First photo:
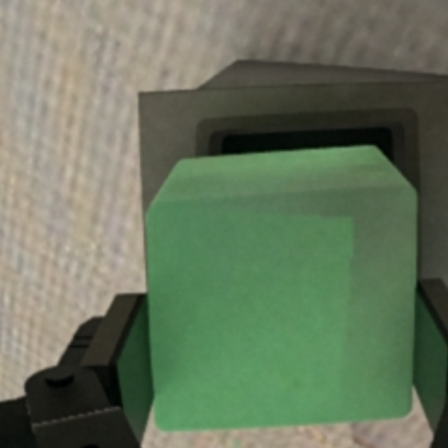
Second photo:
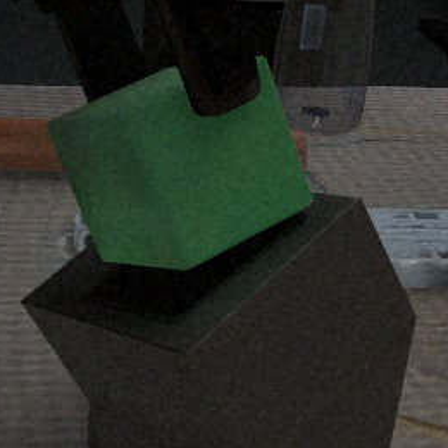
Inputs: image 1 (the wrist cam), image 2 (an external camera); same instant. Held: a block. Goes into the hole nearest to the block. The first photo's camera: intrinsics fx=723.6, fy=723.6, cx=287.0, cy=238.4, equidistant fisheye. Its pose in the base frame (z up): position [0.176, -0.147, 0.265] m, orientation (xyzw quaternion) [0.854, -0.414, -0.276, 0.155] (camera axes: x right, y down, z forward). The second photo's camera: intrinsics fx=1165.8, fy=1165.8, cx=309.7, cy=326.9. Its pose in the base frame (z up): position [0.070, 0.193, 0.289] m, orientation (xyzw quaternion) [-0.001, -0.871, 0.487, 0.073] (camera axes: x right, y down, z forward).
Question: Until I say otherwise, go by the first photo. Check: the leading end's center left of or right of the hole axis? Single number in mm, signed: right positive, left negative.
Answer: -7.3
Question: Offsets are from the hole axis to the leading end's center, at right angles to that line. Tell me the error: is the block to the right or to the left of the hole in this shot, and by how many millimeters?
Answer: To the left, 7.3 millimeters
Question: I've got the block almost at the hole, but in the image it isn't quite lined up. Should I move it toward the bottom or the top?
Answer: top
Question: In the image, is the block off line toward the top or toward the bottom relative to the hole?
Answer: Toward the bottom
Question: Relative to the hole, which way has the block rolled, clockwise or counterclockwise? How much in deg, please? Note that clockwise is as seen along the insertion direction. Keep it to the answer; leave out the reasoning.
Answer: Counterclockwise, 1°
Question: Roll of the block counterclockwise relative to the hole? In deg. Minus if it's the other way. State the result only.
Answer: 1
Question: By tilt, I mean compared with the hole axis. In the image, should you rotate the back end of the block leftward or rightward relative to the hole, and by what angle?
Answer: Leftward, 4°
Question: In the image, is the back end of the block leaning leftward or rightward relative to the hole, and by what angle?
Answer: Rightward, 4°
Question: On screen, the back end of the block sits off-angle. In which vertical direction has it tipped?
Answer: Down
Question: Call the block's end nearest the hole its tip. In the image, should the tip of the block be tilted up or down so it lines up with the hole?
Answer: down
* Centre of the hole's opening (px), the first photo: (302, 220)
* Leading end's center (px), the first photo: (275, 246)
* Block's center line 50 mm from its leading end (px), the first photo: (280, 321)
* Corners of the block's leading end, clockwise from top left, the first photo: (162, 156), (379, 145), (380, 329), (180, 340)
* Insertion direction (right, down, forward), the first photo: [0.03, -0.10, 0.99]
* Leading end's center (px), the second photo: (206, 233)
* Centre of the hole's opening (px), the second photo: (189, 258)
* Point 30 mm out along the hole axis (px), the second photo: (147, 185)
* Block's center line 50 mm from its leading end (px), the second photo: (152, 89)
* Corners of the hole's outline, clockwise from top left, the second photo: (88, 294), (196, 204), (295, 219), (180, 321)
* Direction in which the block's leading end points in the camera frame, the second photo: [0.30, 0.88, 0.37]
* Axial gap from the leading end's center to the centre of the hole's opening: 6.9 mm
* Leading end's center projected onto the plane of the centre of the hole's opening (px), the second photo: (215, 250)
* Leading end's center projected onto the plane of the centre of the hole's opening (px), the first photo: (276, 243)
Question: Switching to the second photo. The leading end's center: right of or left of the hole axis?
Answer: Right
